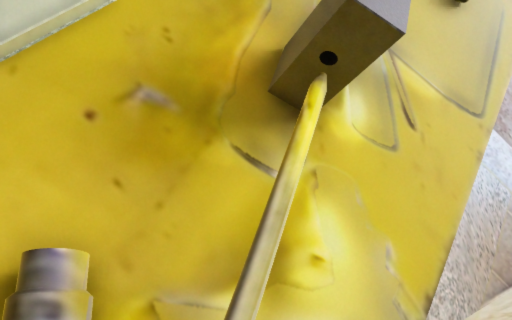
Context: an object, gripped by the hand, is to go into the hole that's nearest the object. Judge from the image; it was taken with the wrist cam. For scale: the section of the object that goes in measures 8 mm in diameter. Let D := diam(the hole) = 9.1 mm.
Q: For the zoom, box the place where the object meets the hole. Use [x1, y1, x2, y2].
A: [280, 30, 390, 140]
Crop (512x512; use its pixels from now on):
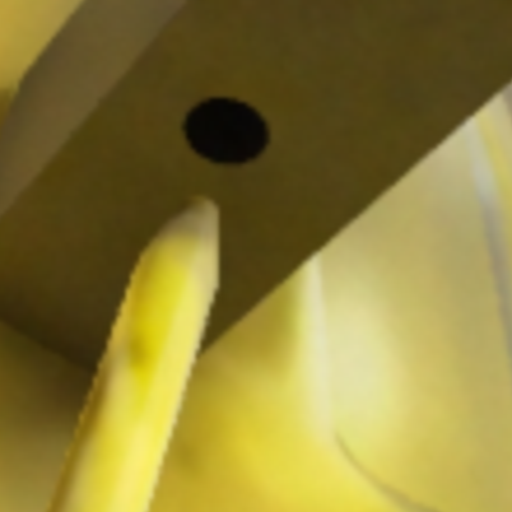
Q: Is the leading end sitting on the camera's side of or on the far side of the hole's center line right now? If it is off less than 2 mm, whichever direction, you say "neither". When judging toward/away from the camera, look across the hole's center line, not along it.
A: neither
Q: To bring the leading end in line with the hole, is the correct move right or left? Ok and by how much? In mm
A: right, 0.4 mm
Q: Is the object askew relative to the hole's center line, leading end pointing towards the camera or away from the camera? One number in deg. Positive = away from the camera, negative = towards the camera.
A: 10
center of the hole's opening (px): (225, 131)
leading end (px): (198, 212)
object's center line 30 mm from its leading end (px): (136, 393)
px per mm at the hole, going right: 9.6
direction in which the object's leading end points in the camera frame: [0.30, -0.69, 0.66]
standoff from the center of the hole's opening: 13.0 mm
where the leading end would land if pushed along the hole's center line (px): (223, 127)
